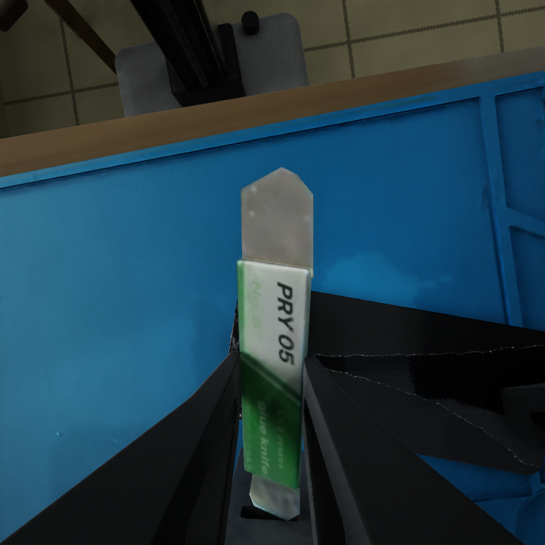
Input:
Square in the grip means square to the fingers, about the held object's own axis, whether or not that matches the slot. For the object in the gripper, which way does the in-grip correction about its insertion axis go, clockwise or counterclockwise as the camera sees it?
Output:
counterclockwise
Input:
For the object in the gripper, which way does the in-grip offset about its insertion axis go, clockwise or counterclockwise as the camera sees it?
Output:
clockwise
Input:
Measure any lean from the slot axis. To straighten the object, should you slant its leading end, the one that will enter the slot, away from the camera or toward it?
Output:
toward
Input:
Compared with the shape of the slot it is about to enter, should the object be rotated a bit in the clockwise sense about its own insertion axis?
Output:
No
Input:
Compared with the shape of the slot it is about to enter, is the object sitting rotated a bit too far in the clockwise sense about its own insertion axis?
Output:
Yes
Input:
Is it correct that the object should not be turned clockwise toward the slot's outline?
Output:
Yes
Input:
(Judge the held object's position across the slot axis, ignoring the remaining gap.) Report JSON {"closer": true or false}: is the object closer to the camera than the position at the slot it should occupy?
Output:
{"closer": true}
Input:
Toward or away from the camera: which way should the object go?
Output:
Away from the camera
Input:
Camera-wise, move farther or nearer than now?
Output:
Farther
